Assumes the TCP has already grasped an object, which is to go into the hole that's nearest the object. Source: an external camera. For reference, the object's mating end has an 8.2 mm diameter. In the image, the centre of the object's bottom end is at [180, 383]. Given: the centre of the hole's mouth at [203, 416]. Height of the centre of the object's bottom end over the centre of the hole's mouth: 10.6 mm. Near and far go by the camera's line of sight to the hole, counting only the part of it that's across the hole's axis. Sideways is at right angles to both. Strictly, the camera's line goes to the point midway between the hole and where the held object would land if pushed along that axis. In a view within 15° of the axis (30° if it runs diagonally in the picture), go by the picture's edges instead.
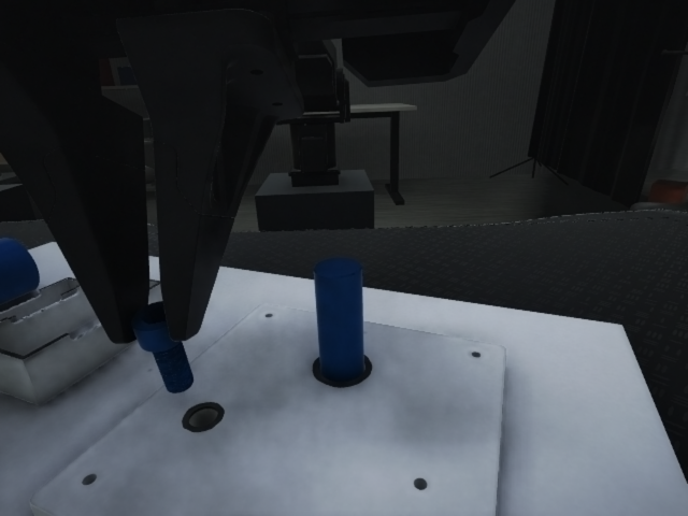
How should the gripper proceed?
Tilt the object's tail end 4° to the right and 10° away from the viewer, pivoting on its leading end. Move the object 4 mm to the right and 6 mm toward the viewer. Then slide it straight in.
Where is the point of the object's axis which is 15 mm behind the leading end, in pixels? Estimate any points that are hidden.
[168, 349]
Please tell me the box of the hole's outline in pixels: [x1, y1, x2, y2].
[188, 406, 217, 426]
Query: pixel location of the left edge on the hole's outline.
[188, 421]
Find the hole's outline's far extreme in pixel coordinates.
[201, 407]
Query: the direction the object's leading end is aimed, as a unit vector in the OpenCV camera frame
[0.02, 0.84, 0.54]
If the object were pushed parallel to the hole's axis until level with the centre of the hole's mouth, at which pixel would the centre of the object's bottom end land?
[186, 410]
